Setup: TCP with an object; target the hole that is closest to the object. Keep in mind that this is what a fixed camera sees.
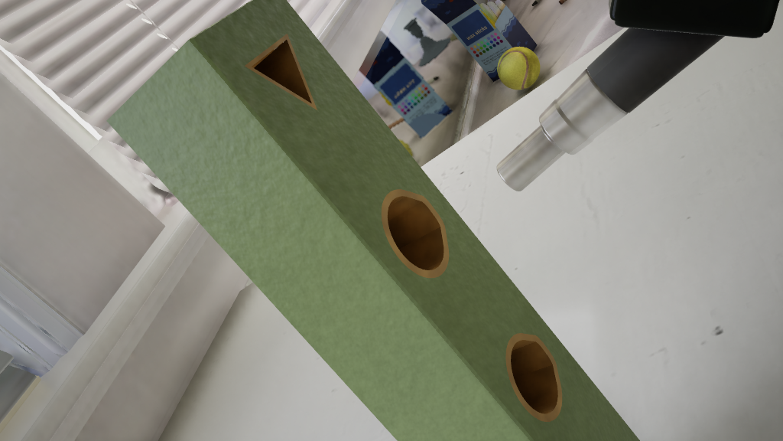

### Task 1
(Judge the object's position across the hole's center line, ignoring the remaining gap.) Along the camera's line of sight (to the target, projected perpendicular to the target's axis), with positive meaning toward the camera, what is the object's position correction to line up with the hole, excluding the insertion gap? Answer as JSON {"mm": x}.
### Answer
{"mm": -2.1}
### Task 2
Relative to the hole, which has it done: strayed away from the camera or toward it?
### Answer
toward
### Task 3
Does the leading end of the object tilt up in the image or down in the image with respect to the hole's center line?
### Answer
down
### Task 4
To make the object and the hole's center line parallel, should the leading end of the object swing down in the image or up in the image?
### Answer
up
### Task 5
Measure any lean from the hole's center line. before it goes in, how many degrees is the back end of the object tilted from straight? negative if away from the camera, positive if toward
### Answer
-8°
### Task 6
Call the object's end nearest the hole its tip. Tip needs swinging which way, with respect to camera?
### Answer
Away from the camera.
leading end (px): (508, 178)
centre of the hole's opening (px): (417, 231)
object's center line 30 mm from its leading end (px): (647, 55)
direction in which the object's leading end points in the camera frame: [-0.65, 0.61, 0.46]
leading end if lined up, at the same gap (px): (514, 178)
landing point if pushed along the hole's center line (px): (410, 232)
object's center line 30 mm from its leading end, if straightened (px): (667, 91)
